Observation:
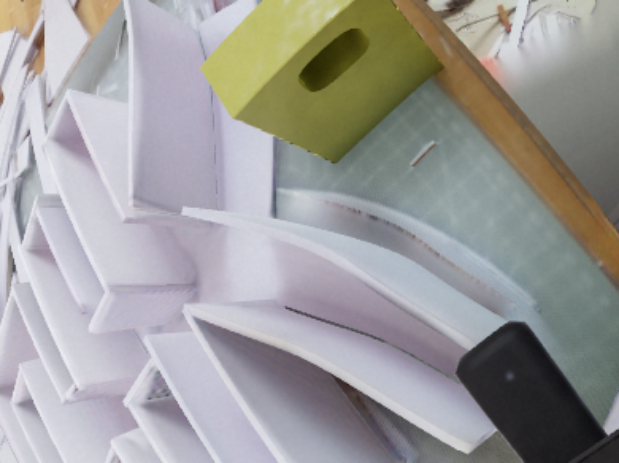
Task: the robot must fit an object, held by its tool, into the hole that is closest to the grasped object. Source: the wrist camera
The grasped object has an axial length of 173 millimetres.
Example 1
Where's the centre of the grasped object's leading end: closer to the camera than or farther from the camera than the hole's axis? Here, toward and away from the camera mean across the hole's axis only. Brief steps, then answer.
Leading end at (484, 340), hole at (334, 60)
Gap along the axis ≈ 106.0 mm
Pushed straight in, it lands at (291, 89)
Its miss has a component of 3.8 px closer to the camera
Scale that way ≈ 1.79 px/mm
Offset = 3.8 / 1.79 = 2.1 mm
Answer: Closer
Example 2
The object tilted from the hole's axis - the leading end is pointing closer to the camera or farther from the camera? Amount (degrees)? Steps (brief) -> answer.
If it were straight, the object would be seen about 84° from end-on
It's seen about 87° from end-on
Its tail end leans 87 - 84 = 3° farther from the camera, so its leading end points closer to the camera
Answer: 3° closer
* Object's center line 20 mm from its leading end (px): (528, 398)
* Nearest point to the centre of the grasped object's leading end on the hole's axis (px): (532, 303)
